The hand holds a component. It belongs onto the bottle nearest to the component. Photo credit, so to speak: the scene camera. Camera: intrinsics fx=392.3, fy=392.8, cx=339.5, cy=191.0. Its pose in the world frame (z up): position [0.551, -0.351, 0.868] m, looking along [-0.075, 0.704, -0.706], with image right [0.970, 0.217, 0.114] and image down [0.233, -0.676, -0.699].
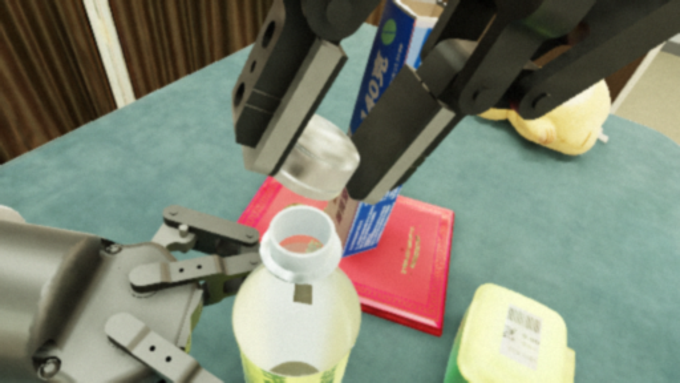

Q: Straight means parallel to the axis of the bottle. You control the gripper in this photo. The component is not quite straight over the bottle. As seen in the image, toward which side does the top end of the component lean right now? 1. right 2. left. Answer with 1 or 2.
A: 1
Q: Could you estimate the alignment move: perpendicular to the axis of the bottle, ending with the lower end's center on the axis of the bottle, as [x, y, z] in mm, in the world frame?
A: [0.6, 5.0, 0.0]
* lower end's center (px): (301, 167)
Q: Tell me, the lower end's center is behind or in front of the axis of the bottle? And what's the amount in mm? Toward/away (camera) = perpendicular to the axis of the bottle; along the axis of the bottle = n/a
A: 4.7 mm in front
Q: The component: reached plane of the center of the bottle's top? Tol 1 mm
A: no
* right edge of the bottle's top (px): (335, 231)
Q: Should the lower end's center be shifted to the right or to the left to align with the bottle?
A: right
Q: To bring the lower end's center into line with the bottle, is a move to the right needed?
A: yes
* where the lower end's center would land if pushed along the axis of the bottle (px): (296, 239)
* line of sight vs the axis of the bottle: 39°
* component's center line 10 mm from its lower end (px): (317, 142)
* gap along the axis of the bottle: 35.1 mm
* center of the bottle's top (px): (302, 229)
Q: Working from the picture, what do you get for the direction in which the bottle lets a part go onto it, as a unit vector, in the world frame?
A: [0.00, 0.00, -1.00]
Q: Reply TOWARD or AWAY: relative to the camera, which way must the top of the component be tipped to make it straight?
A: TOWARD
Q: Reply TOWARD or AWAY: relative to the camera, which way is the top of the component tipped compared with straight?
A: AWAY
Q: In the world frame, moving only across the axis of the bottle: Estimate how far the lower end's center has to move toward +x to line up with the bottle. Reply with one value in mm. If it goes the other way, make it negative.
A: 0.6
